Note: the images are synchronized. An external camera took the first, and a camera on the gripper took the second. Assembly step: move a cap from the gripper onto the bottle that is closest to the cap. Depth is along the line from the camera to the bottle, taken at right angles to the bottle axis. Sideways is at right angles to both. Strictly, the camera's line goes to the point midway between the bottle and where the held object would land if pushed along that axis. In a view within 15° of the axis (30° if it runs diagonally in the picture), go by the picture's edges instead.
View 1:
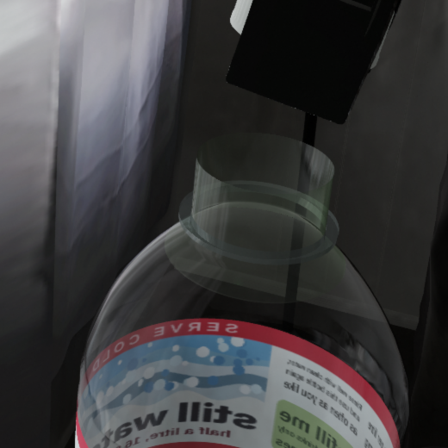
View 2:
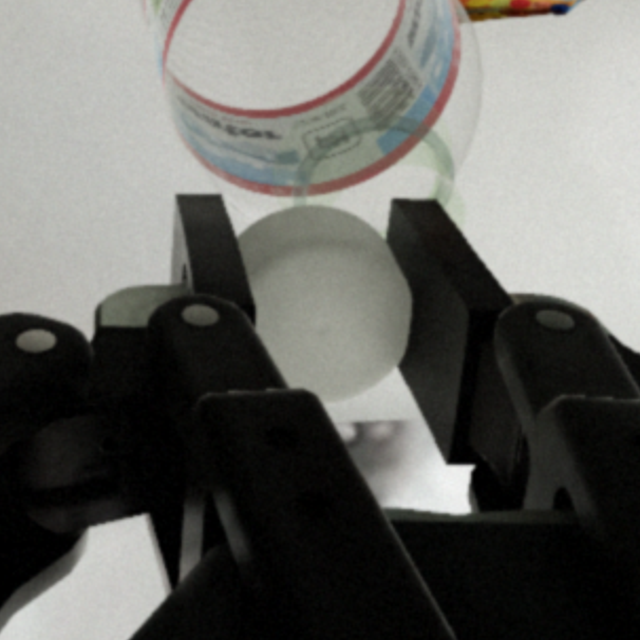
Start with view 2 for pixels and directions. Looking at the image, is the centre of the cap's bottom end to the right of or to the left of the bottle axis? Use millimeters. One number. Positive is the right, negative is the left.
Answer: -16.4
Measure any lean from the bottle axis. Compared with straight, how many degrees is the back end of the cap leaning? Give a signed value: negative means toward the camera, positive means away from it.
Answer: -11°
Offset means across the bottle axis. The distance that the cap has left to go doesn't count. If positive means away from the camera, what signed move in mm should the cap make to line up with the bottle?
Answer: +9.3 mm
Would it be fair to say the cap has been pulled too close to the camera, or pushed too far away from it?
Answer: pulled
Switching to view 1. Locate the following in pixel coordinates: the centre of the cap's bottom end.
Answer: (302, 39)
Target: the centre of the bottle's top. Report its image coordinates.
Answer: (258, 215)
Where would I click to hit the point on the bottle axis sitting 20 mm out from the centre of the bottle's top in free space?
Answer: (269, 114)
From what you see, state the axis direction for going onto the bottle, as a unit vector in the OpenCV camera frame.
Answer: [-0.01, 0.93, 0.37]
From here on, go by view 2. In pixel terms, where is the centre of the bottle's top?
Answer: (374, 189)
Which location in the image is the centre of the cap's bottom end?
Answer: (305, 290)
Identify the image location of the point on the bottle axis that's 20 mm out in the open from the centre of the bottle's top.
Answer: (410, 260)
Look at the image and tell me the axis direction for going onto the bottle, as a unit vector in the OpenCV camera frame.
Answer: [-0.08, -0.50, 0.86]
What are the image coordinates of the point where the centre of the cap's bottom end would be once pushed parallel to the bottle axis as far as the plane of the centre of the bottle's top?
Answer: (268, 186)
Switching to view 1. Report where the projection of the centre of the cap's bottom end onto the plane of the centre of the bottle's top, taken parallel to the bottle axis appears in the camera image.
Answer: (286, 174)
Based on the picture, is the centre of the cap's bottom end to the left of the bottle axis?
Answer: No
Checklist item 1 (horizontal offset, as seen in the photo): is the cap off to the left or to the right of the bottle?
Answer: Right
